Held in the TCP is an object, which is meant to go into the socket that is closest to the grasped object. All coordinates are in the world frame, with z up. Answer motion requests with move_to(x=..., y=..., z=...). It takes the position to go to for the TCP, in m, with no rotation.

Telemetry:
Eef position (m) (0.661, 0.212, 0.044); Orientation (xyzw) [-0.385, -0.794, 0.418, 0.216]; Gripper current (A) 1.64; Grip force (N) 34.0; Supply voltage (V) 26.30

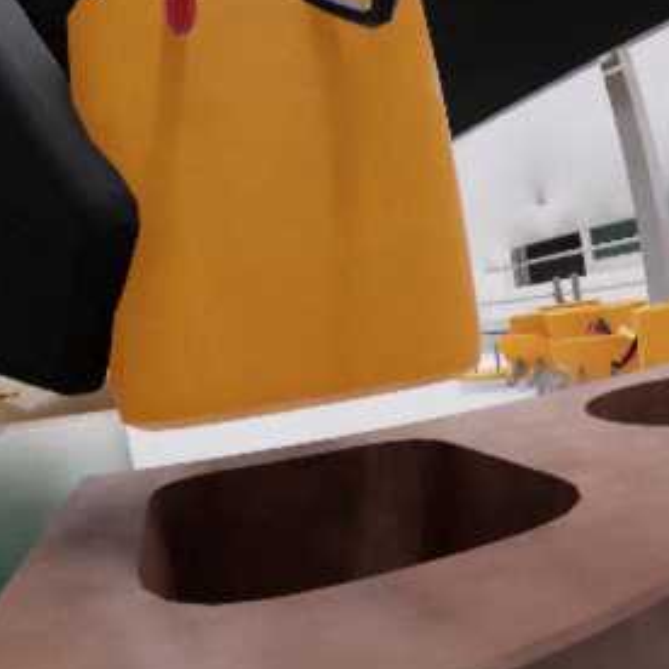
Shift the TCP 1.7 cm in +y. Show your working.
Now at (0.661, 0.212, 0.044)
Move by (0.000, 0.017, 0.000)
x: 0.661 + 0.000 = 0.661
y: 0.212 + 0.017 = 0.229
z: 0.044 + 0.000 = 0.044
Answer: move_to(x=0.661, y=0.229, z=0.044)
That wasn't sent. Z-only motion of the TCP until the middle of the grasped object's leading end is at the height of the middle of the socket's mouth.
move_to(x=0.661, y=0.212, z=0.034)
